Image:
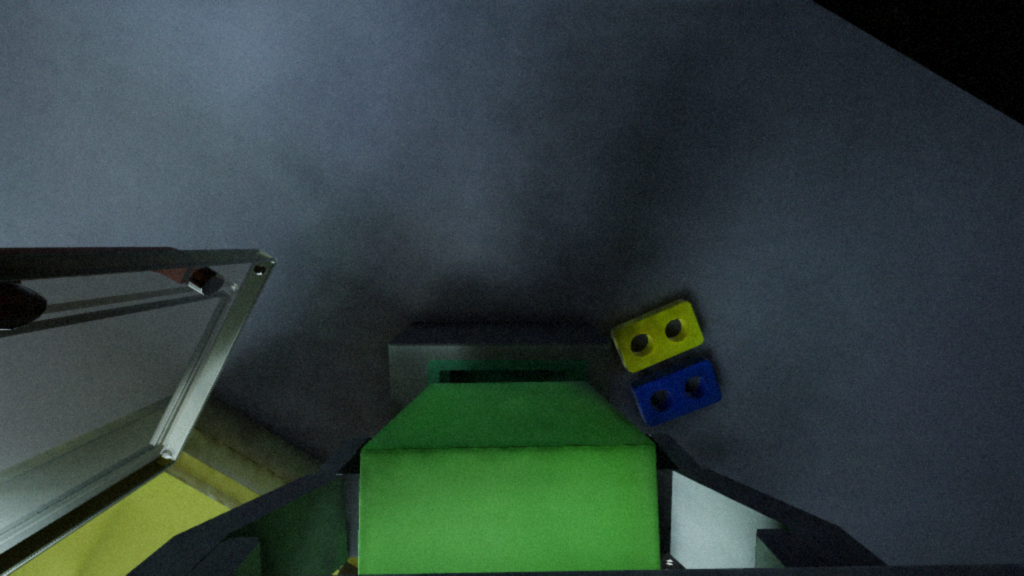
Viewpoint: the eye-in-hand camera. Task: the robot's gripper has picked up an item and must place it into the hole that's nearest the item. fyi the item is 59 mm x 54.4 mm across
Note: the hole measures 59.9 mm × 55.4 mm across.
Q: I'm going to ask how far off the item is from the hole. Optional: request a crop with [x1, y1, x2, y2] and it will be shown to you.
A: [280, 246, 610, 576]
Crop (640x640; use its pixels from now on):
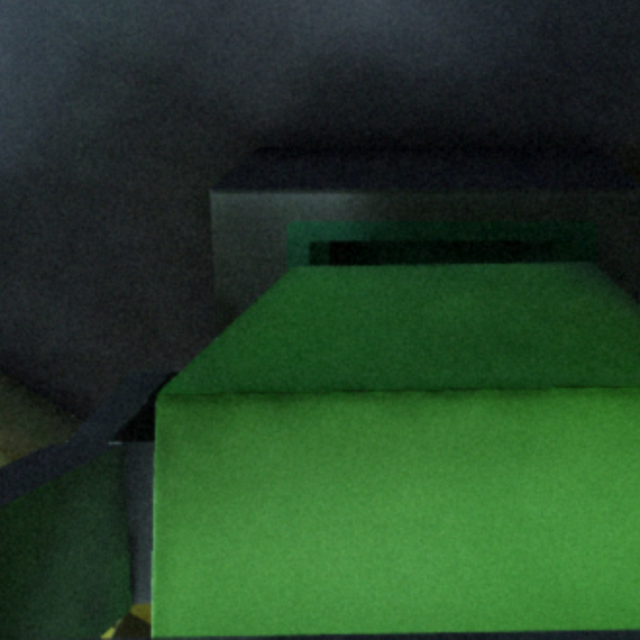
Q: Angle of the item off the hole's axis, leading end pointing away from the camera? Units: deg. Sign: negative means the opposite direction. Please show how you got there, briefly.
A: If it were straight, the item would be seen about 34° from end-on
It's seen about 22° from end-on
Its back end leans 34 - 22 = 12° closer to the camera, so its leading end points farther from the camera
=> 12
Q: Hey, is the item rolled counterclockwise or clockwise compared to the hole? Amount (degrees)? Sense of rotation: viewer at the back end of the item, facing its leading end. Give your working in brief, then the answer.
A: Across its leading end, its midline runs from (289,410) to (597,405)
Matched to the hole, that would run from (289,408) to (597,407)
So it's rolled about 1° counterclockwise
=> counterclockwise, 1°
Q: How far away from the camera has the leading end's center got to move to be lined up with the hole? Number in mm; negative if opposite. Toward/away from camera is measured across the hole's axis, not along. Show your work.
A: Leading end at (444,407), hole at (442,356)
Gap along the axis ≈ 24.4 mm
Pushed straight in, it lands at (442,341)
Its miss has a component of 15.5 px closer to the camera
Scale that way ≈ 4.1 px/mm
Offset = 15.5 / 4.1 = 3.8 mm
=> 3.8
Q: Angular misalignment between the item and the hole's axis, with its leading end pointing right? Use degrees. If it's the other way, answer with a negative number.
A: 0
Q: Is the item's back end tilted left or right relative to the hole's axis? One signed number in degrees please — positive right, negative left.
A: 0
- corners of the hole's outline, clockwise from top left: (308,241), (576,240), (569,466), (314,469)
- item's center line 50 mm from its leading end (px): (446,591)
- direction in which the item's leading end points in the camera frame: [-0.01, 0.07, 1.00]
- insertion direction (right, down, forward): [-0.02, -0.13, 0.99]
